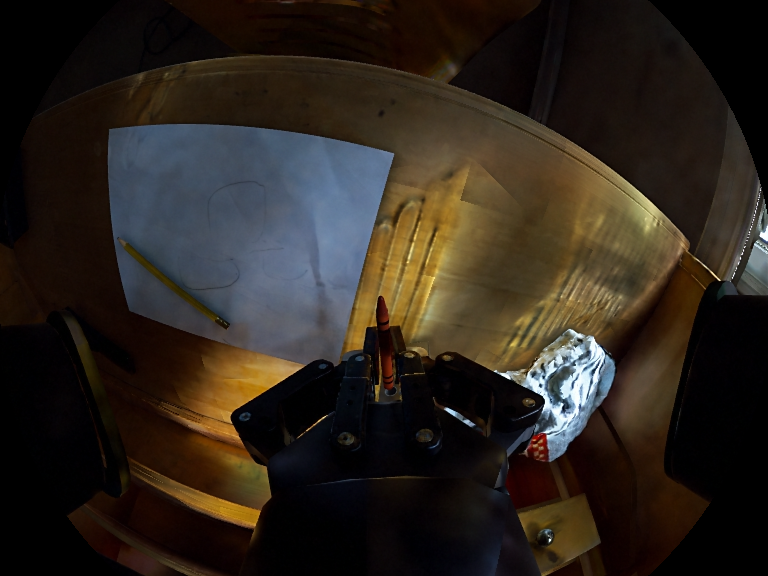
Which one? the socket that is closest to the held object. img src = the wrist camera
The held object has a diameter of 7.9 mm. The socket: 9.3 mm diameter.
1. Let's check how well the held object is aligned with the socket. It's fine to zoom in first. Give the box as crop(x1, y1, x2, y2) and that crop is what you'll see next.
crop(350, 330, 450, 430)
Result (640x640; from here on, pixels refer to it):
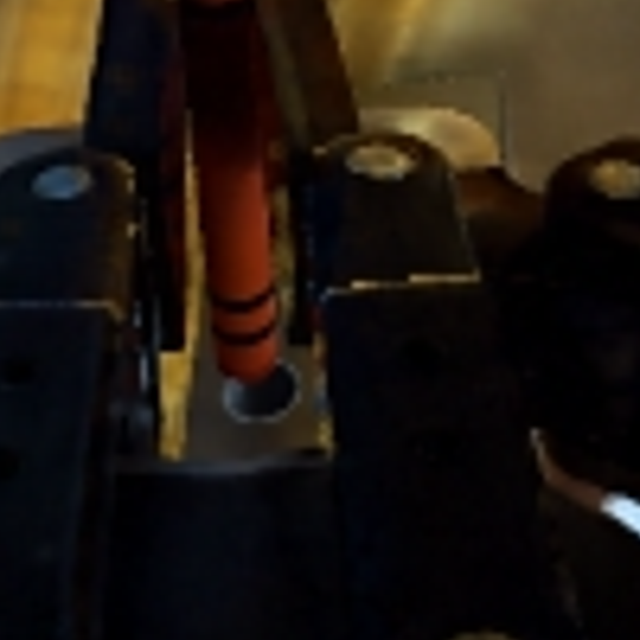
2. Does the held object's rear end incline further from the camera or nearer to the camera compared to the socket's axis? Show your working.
Leading end at [246, 360]
50 mm back along its center line: [220, 71]
If it were straight, that would be at [149, 73]
The difference has a component of 16.0 px nearer to the camera
At about 6.15 px/mm, that's 16.0 / 6.15 = 2.6 mm
Its rear end leans asin(2.6 / 50) = 3° that way, so its leading end points further from the camera
=> Nearer
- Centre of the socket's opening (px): [262, 390]
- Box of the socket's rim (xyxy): [226, 362, 297, 419]
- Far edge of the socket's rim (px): [253, 365]
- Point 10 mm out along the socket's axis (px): [246, 344]
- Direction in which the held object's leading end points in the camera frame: [0.06, 0.85, 0.52]
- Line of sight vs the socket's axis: 39°
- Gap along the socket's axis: 8.9 mm
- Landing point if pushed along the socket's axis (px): [260, 402]
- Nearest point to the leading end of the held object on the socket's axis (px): [247, 349]
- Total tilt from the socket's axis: 9°
